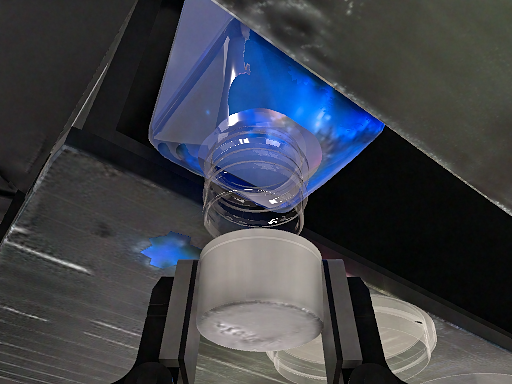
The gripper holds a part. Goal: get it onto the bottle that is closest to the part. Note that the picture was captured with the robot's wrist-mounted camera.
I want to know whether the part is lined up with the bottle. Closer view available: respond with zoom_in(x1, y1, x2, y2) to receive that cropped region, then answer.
zoom_in(110, 124, 370, 384)
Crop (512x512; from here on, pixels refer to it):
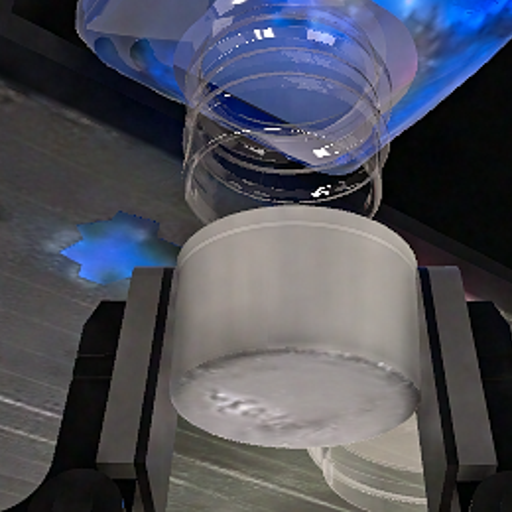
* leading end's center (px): [296, 272]
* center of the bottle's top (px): [281, 195]
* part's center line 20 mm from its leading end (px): [294, 383]
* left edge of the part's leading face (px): [176, 269]
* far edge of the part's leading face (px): [293, 328]
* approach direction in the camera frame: [0.03, -0.73, 0.68]
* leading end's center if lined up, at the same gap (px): [279, 237]
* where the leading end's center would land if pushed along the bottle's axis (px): [297, 231]
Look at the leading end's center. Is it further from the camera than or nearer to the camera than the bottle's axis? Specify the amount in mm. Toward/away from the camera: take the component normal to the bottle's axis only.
further, 10 mm
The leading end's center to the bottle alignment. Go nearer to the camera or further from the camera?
nearer
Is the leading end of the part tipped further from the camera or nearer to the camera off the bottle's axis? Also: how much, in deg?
nearer, 4.2°
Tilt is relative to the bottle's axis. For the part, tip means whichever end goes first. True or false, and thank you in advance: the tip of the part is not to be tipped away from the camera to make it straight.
False
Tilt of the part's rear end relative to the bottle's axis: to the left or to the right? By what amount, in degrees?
right, 0.5°
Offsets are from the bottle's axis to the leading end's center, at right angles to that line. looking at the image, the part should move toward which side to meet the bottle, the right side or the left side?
the left side
